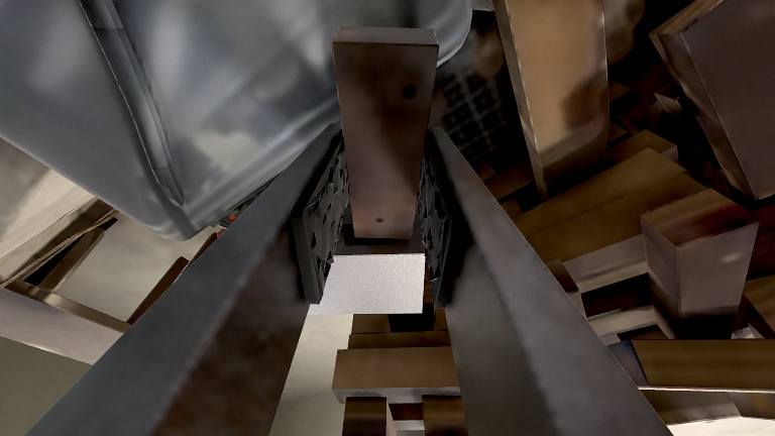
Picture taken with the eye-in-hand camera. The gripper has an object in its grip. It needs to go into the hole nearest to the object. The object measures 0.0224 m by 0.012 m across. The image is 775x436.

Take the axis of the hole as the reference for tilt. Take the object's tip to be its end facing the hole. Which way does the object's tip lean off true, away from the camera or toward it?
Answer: Away
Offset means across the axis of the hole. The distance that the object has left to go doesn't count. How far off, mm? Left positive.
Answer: -7.5 mm
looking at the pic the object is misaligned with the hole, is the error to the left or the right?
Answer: to the right
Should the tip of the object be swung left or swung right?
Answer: It should be swung right.
